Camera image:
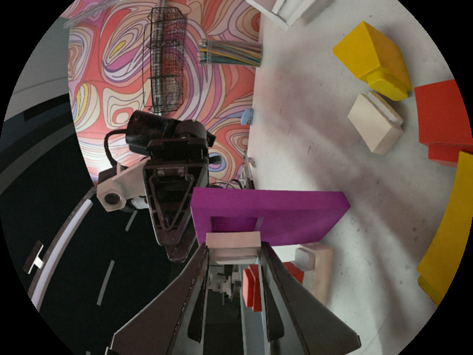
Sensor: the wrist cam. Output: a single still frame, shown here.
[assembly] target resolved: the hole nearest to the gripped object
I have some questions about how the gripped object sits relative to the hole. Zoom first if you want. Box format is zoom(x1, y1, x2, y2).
zoom(180, 200, 300, 320)
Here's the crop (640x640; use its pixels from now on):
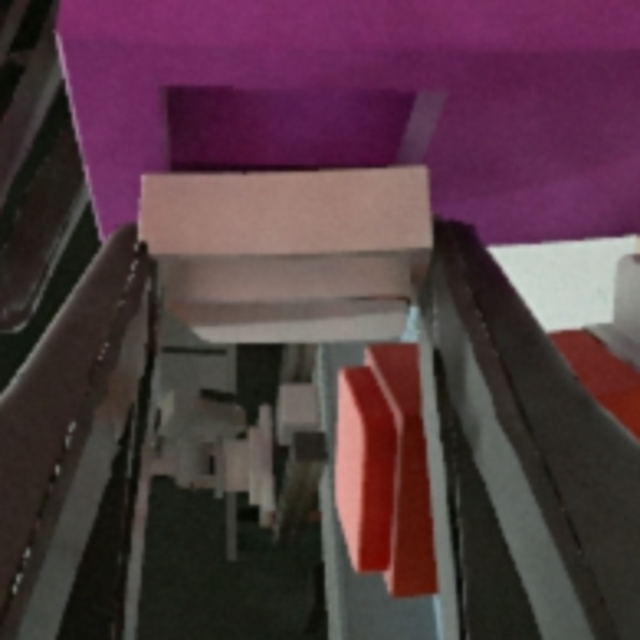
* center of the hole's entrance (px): (293, 161)
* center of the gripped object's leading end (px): (294, 214)
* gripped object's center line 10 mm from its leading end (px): (294, 290)
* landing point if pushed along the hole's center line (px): (292, 172)
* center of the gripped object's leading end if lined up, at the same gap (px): (295, 204)

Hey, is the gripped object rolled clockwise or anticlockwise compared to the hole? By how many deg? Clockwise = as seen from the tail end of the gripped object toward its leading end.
anticlockwise, 10 degrees

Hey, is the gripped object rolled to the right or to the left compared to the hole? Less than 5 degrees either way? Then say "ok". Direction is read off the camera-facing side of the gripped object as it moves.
left

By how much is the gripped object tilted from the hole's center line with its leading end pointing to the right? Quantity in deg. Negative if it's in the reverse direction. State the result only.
1

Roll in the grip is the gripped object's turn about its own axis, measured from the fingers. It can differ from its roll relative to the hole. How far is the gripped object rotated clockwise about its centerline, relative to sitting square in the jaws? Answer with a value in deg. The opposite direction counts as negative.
-6

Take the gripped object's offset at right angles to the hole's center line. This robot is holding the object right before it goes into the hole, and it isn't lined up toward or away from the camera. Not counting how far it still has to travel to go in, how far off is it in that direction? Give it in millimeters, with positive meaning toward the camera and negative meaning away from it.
-3 mm

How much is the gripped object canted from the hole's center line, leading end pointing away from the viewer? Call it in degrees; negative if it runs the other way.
-8

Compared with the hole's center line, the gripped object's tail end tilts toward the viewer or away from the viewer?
away
